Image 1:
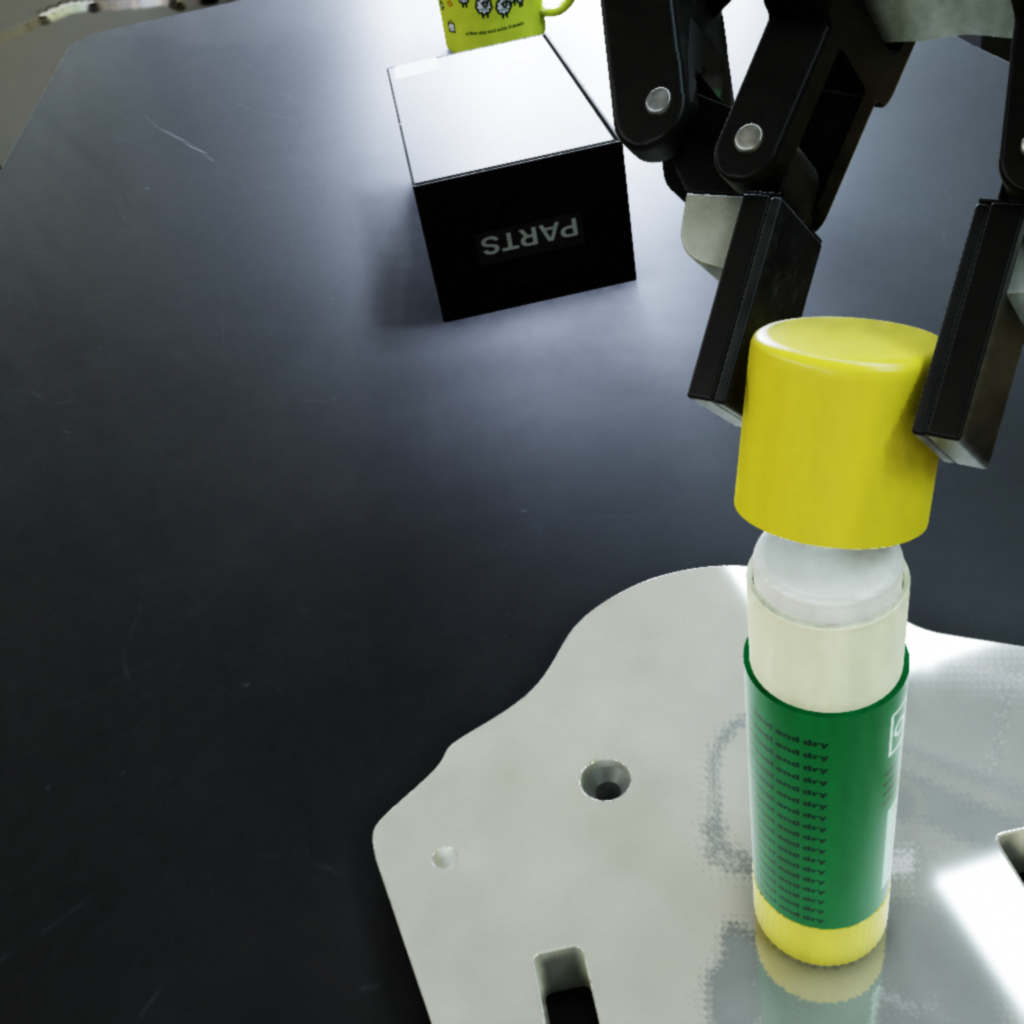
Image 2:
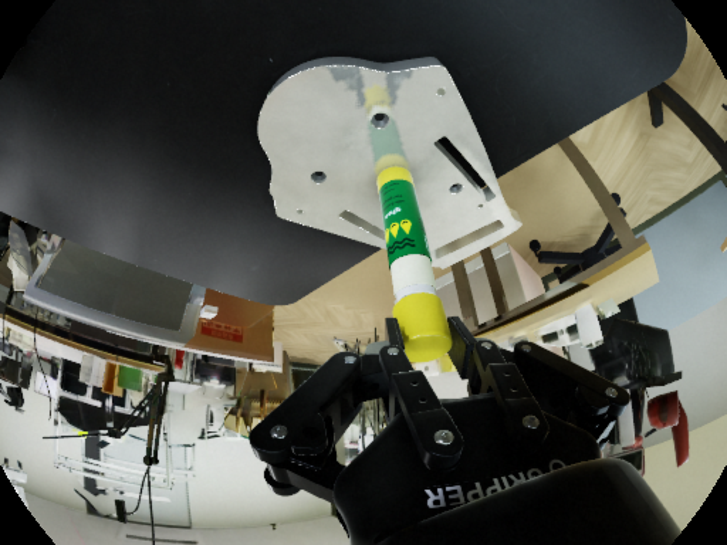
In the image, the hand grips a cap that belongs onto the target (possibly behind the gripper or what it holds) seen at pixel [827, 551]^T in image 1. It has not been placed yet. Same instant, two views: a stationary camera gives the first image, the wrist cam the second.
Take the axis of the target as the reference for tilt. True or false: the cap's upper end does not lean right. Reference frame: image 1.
false
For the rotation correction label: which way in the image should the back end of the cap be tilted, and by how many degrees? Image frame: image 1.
Left, 6°
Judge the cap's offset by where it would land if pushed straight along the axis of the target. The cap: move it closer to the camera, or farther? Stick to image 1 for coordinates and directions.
Closer
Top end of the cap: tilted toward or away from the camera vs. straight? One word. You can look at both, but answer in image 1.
away
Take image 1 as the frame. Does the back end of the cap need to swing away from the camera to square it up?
No
